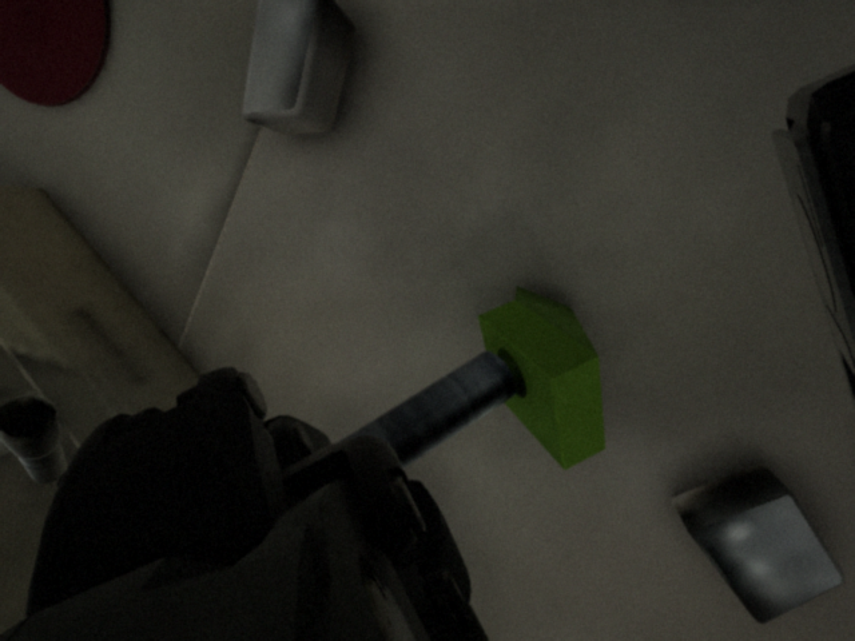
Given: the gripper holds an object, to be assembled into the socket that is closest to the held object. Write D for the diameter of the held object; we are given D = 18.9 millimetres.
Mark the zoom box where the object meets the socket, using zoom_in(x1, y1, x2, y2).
zoom_in(340, 260, 600, 520)
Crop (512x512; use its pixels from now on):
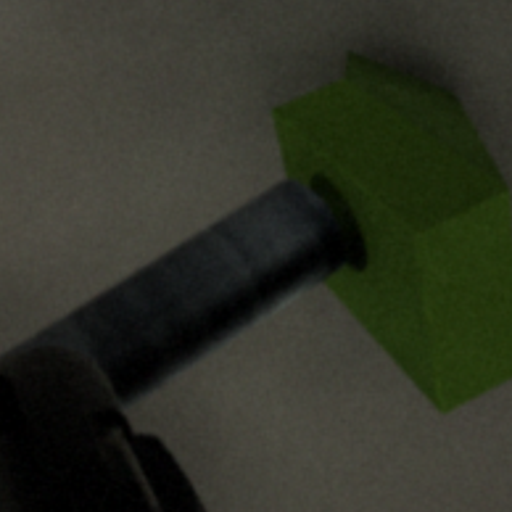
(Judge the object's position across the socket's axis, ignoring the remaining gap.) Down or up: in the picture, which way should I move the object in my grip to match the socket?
down
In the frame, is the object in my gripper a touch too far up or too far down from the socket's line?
up
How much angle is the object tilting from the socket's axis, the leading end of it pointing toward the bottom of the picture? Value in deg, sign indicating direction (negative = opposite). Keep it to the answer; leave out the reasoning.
-7
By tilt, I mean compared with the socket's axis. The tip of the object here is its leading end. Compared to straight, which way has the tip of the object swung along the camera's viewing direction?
Away from the camera
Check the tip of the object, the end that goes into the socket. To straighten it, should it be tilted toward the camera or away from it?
Toward the camera
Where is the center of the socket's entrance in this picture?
(337, 222)
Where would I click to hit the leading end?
(319, 218)
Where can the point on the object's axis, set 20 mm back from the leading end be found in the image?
(230, 275)
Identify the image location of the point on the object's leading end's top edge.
(293, 177)
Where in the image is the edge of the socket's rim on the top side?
(313, 173)
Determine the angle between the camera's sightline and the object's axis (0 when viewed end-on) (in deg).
66
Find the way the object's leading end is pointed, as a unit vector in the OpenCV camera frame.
[0.83, -0.46, 0.32]
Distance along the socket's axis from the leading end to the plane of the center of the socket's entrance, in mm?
3.5 mm
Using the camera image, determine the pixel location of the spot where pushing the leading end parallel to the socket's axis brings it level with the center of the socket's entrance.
(336, 210)
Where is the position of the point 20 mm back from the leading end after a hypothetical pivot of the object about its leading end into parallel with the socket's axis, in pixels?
(221, 264)
